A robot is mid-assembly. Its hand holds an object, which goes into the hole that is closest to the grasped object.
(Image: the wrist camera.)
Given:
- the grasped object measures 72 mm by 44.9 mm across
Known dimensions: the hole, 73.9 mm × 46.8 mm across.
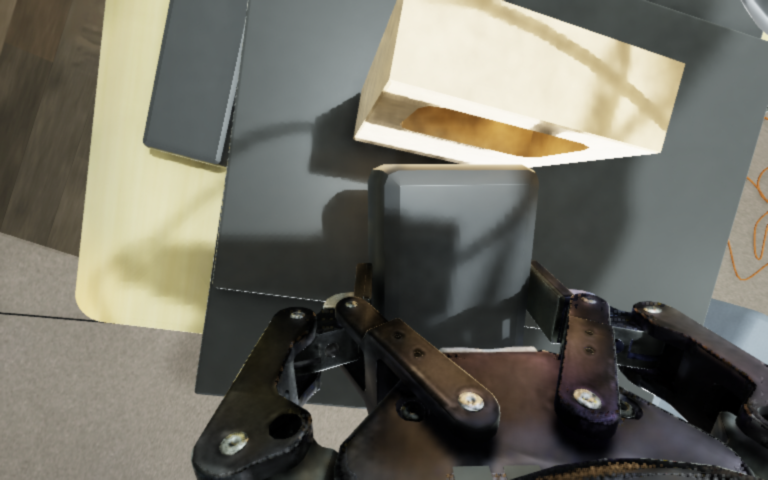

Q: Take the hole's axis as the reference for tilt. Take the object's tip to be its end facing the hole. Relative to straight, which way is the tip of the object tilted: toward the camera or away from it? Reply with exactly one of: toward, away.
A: toward
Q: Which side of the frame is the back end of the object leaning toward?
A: Right
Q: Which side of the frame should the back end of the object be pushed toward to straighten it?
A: Left
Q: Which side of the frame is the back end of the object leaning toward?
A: Right
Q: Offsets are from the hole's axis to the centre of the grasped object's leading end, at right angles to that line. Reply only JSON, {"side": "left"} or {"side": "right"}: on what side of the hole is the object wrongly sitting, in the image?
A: {"side": "left"}
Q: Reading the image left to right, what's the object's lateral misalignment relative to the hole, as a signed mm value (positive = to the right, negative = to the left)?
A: -14 mm
